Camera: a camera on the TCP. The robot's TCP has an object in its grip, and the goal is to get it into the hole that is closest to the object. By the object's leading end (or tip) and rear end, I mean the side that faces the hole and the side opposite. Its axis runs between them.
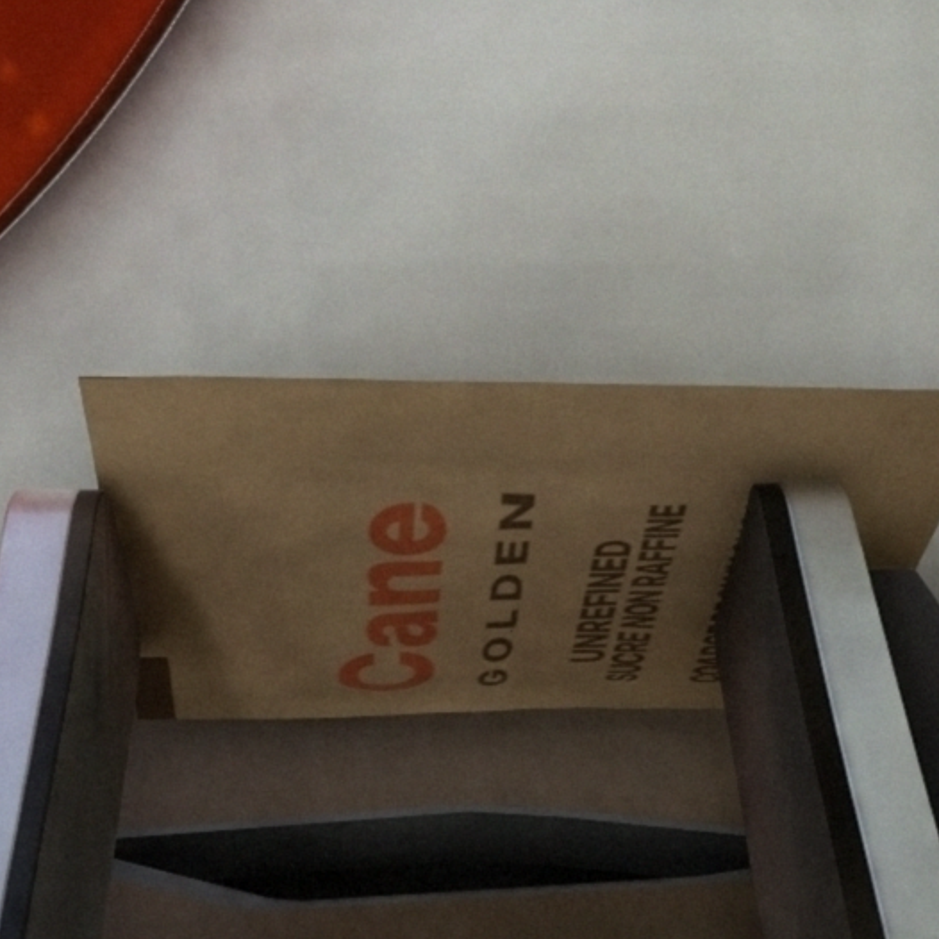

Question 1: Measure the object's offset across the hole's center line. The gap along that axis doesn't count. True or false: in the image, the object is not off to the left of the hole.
True
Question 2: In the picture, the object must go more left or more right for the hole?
More left
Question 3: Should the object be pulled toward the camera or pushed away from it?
pulled
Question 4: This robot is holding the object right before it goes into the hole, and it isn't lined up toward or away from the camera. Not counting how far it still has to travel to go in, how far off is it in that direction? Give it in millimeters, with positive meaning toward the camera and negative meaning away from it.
-6.8 mm
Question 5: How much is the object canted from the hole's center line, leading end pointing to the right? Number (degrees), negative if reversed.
-0.7
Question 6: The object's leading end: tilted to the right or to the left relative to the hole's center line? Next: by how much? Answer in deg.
left, 0.7°
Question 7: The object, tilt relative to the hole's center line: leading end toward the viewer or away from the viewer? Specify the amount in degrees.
toward, 2.4°
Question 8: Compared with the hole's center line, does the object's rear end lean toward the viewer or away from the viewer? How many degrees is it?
away, 2.4°
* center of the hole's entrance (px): (477, 849)
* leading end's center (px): (501, 711)
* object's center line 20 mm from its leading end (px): (521, 577)
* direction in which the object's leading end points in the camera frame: [-0.06, 0.71, 0.71]
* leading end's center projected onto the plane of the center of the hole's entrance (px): (492, 783)
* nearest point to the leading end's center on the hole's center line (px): (485, 780)
